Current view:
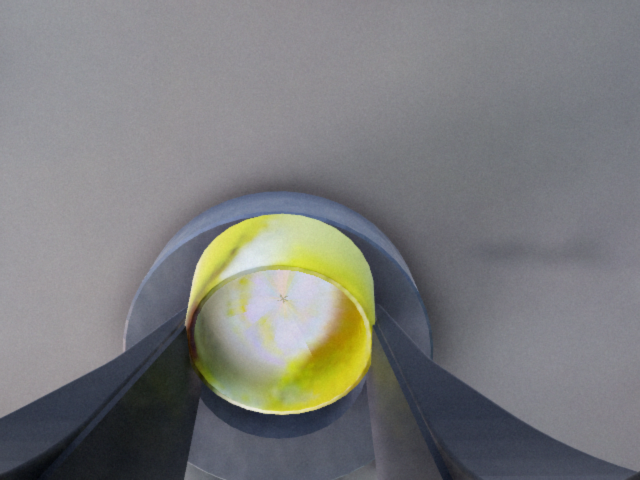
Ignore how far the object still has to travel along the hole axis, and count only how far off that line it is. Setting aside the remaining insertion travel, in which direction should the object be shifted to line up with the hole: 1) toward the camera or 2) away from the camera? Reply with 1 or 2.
2

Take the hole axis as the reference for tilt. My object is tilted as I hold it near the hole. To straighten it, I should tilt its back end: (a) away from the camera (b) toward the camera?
b

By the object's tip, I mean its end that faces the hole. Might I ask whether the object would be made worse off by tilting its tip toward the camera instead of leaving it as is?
Yes
